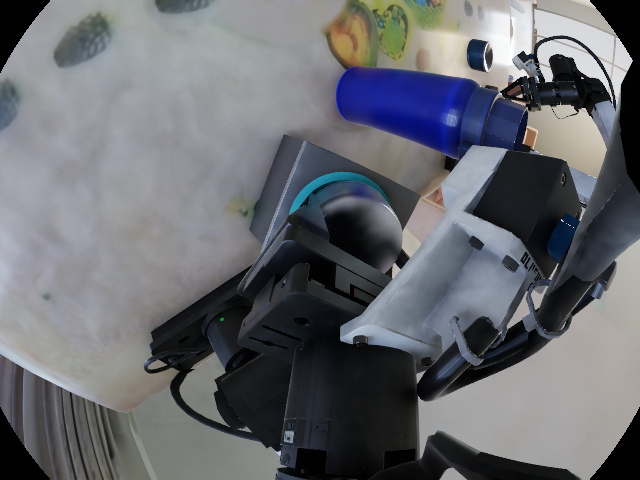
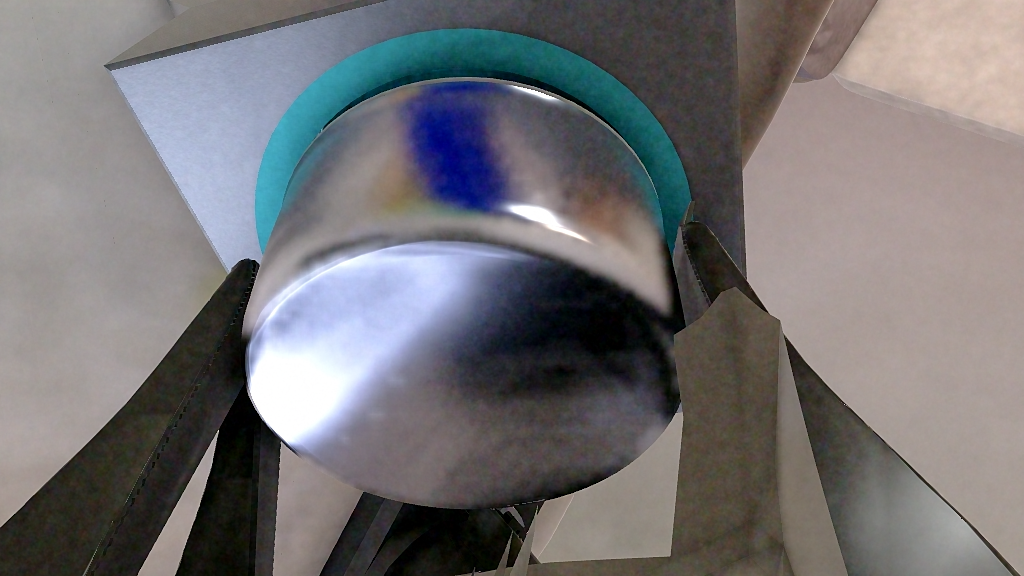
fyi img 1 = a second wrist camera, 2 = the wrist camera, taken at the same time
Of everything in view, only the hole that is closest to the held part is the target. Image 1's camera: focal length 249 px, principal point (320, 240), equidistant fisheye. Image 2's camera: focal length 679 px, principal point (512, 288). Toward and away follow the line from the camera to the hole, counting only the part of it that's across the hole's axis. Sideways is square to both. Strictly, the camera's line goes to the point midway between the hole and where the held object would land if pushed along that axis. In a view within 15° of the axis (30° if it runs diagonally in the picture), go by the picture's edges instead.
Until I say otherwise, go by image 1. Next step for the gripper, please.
Tilt the held part's rear end 5° to the right and 4° nearer to the camera, pivoting on its leading end. Shift the held part 3.8 mm to the left and 1.1 mm further from the camera. Then push it straight in.
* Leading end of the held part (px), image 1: (346, 224)
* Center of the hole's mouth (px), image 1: (341, 225)
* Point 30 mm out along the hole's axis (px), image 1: (349, 240)
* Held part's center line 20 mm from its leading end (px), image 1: (351, 236)
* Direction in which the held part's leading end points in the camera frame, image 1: [-0.07, -0.48, 0.87]
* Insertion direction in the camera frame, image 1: [-0.10, -0.39, 0.92]
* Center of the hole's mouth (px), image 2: (474, 250)
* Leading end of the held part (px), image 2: (474, 247)
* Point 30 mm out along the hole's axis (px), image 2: (461, 351)
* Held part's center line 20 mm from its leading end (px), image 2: (470, 322)
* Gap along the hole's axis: 5.0 mm
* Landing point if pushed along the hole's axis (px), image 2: (475, 233)
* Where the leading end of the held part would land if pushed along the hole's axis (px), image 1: (345, 222)
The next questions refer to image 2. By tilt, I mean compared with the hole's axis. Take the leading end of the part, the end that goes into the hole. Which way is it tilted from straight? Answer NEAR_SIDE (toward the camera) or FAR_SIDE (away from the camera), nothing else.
NEAR_SIDE
